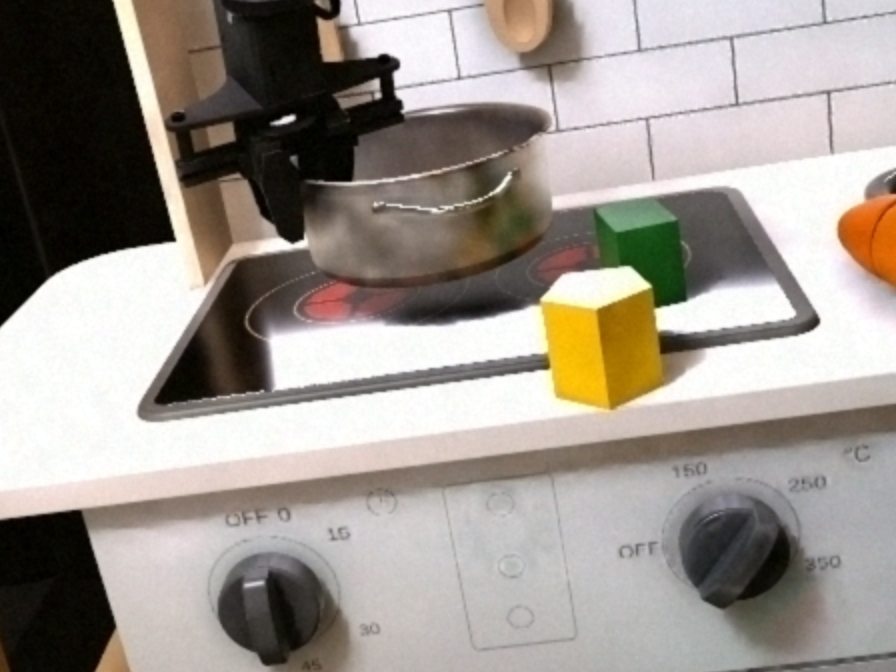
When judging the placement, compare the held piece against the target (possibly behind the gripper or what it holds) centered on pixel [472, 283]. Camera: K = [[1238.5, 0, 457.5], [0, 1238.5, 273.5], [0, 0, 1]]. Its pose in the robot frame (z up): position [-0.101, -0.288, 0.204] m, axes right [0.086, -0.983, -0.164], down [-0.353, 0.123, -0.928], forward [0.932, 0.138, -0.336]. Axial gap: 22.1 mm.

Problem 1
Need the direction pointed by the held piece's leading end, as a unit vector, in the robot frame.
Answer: [0.01, 0.00, -1.00]
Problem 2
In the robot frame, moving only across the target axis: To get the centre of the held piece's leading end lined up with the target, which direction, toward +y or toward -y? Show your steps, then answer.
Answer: Move to the right ≈ 14.2 mm, along [0.15, -0.99, 0.00]
Move further from the camera ≈ 6.4 mm, along [0.99, 0.15, 0.00]
y: 14.2 × -0.99 + 6.4 × 0.15 = -13.1 mm
Answer: -y
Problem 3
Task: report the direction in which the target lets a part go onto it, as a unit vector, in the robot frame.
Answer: [0.00, 0.00, -1.00]
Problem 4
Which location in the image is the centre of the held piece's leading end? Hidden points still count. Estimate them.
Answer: [435, 249]
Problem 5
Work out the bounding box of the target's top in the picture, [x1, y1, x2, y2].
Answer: [148, 187, 800, 407]
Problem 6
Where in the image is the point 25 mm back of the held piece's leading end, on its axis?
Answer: [425, 197]
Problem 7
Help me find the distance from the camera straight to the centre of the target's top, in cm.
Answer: 58.0 cm
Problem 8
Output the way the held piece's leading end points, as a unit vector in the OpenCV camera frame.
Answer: [0.17, 0.92, 0.34]
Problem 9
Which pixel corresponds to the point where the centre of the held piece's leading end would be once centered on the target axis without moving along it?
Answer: [464, 239]
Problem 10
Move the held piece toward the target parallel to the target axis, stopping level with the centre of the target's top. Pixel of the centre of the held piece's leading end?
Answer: [443, 293]
